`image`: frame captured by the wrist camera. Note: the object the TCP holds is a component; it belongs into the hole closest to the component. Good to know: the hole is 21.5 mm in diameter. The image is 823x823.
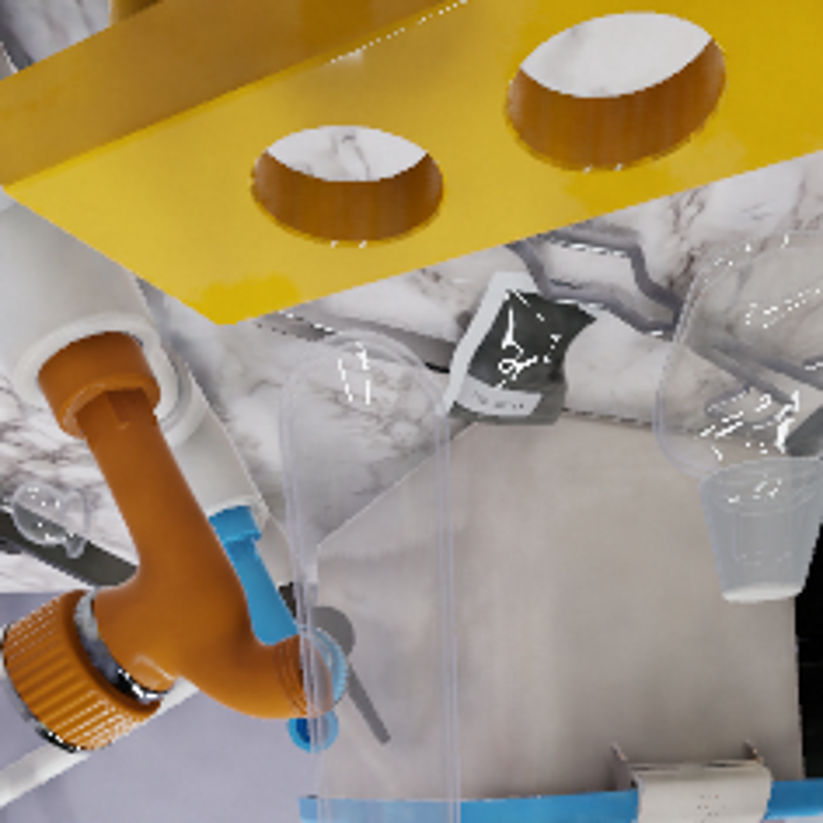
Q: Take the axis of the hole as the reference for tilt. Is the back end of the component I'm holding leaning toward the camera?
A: No.

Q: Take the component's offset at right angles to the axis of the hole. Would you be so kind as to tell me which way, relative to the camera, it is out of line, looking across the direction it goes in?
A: Toward the camera
